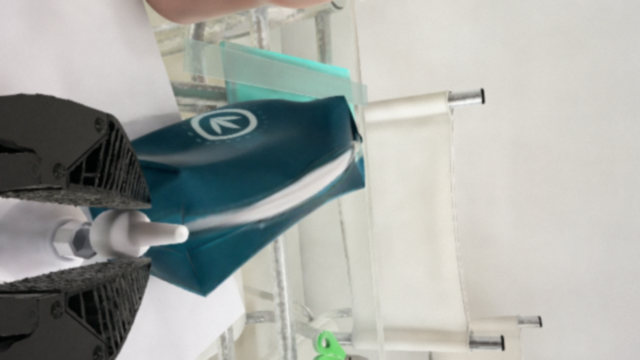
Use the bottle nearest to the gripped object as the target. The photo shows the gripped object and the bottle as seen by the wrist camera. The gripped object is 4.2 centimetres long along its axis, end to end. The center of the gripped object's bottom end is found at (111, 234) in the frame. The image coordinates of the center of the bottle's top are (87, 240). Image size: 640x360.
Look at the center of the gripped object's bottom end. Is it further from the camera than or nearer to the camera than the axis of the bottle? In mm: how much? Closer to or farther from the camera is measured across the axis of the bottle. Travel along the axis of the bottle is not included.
further, 7 mm
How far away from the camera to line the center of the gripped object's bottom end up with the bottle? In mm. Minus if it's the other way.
-7
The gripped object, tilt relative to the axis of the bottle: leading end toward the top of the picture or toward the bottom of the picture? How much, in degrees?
down, 1°
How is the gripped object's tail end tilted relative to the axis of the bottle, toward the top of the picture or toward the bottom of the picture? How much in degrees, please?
up, 1°
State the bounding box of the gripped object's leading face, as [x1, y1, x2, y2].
[88, 209, 133, 259]
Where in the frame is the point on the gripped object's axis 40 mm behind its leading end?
(178, 233)
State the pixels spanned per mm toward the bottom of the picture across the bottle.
2.6
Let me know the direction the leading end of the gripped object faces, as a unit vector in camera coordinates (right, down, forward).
[-0.83, 0.07, 0.56]
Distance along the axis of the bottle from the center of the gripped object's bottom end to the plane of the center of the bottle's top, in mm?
5 mm
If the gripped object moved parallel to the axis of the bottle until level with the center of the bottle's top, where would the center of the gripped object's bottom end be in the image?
(103, 234)
